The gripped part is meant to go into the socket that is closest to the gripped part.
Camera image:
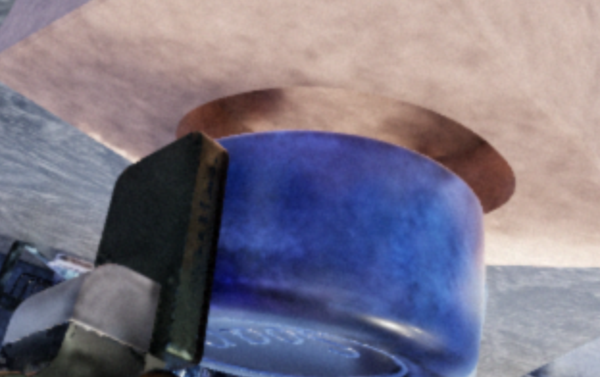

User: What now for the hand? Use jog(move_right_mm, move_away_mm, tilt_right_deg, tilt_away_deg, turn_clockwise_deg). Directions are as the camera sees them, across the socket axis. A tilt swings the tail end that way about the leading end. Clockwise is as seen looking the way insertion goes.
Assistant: jog(3.9, 4.0, -5, 4, 0)
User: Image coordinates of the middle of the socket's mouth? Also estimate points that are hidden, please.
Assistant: [325, 166]
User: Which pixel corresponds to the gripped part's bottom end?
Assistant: [295, 202]
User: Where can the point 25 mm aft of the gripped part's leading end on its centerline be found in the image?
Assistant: [270, 328]
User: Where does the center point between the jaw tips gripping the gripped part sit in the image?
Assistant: [281, 209]
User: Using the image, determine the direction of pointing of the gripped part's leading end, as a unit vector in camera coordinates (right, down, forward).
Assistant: [0.23, -0.82, 0.52]
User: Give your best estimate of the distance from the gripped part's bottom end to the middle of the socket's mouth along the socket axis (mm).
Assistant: 10.9 mm
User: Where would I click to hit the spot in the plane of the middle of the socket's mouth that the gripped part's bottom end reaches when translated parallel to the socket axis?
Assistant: [309, 154]
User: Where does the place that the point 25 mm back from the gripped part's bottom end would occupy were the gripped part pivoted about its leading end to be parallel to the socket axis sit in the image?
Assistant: [257, 326]
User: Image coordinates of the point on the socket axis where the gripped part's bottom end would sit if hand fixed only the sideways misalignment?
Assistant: [312, 214]
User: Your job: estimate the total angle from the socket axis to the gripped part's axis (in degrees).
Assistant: 7 degrees
